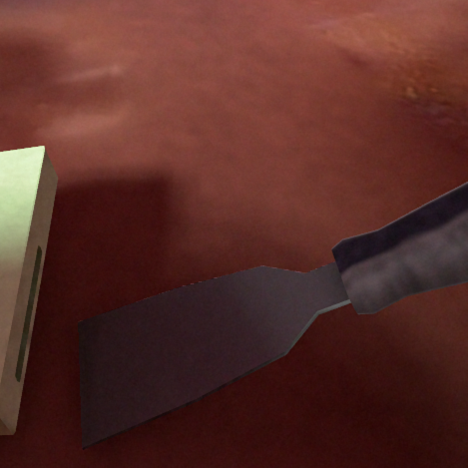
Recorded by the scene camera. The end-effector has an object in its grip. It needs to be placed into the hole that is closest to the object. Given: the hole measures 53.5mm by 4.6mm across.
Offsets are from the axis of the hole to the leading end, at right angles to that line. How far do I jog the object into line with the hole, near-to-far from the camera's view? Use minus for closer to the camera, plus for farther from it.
-6.9 mm

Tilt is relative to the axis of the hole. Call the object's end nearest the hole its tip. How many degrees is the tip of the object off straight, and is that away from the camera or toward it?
9.0°, away from the camera

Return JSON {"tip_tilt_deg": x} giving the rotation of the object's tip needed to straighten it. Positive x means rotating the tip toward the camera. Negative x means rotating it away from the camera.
{"tip_tilt_deg": 9.0}

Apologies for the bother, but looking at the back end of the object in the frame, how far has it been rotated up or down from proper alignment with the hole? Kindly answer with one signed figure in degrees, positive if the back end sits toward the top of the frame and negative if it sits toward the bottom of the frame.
+16.2°

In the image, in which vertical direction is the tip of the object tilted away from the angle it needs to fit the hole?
Down

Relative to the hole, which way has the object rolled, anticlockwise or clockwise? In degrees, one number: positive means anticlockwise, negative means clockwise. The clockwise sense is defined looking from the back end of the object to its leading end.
-1.4

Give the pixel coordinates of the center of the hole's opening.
(29, 309)

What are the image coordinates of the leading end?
(80, 381)

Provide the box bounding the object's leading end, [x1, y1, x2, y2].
[77, 321, 83, 449]

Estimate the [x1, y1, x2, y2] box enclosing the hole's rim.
[14, 243, 42, 384]

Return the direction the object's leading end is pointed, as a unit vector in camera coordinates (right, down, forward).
[-0.85, 0.39, 0.36]

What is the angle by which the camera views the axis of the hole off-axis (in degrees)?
69.2

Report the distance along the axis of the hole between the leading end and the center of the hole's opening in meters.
0.0141 m

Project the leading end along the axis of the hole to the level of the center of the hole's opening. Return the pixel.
(40, 383)

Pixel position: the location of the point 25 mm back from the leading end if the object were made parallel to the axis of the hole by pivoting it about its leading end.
(154, 377)
